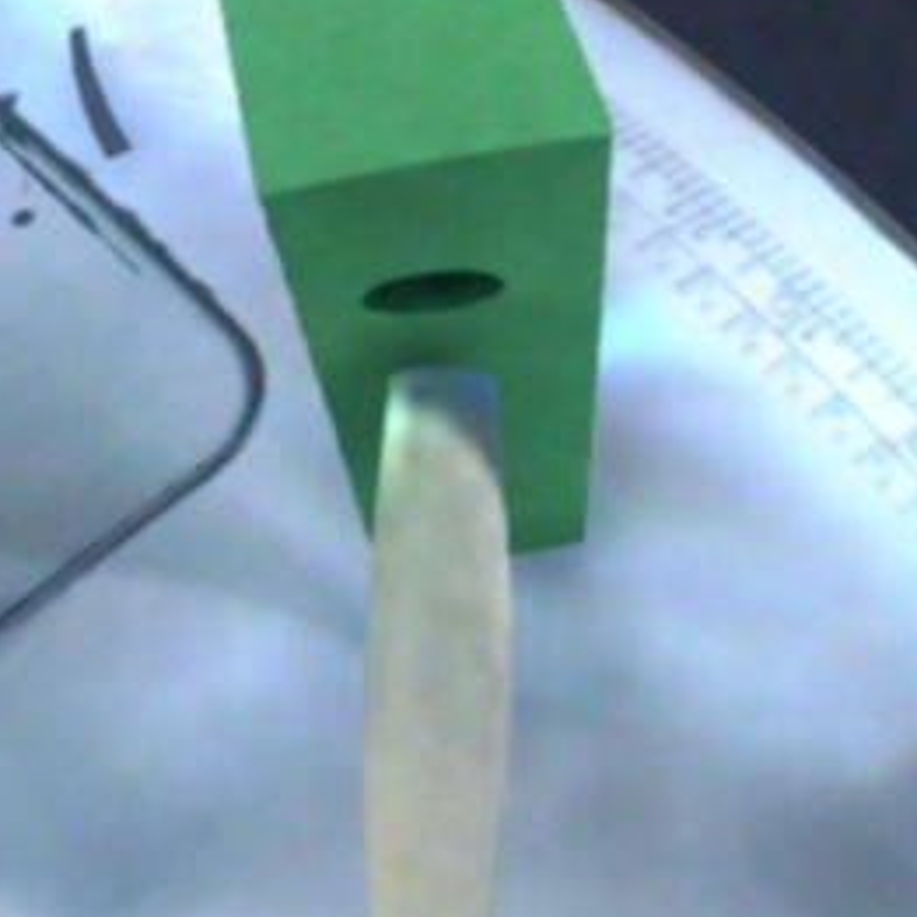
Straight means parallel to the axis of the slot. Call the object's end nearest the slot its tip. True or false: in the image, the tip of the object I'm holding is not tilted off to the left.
True

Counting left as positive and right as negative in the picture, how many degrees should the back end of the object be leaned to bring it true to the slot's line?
-12°

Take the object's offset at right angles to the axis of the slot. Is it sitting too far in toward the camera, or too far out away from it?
Too far out away from it

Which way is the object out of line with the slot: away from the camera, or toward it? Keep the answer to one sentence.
It is out of line away from the camera.

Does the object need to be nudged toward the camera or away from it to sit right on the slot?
Toward it

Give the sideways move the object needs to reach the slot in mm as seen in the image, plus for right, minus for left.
+1 mm

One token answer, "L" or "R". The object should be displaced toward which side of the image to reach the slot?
R

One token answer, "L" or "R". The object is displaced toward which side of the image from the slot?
L
